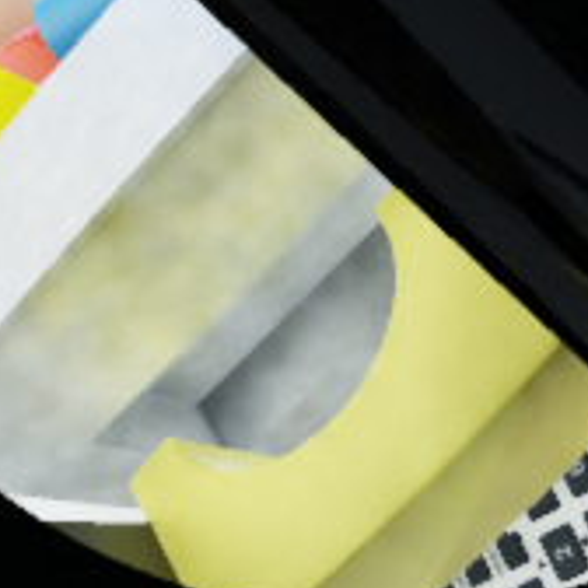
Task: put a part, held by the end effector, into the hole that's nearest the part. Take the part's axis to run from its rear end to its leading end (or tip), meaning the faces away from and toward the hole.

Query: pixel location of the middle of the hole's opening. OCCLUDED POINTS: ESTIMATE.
(309, 317)
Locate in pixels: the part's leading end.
(333, 352)
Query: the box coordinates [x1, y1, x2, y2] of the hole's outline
[90, 108, 509, 465]
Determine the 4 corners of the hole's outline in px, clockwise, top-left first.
(417, 108), (509, 196), (232, 465), (90, 443)
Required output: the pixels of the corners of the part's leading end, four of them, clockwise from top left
(417, 141), (529, 220), (272, 501), (124, 481)
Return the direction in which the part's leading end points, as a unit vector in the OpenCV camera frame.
[-0.51, -0.52, 0.69]
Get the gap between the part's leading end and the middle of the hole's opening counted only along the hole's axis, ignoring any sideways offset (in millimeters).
7 mm
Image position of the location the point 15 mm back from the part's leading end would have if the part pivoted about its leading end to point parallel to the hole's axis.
(396, 437)
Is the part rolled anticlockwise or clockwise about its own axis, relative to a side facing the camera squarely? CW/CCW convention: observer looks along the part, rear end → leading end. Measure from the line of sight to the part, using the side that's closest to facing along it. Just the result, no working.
Anticlockwise
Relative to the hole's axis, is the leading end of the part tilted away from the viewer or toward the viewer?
Away
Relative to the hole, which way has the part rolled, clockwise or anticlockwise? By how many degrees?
Anticlockwise, 4.2°
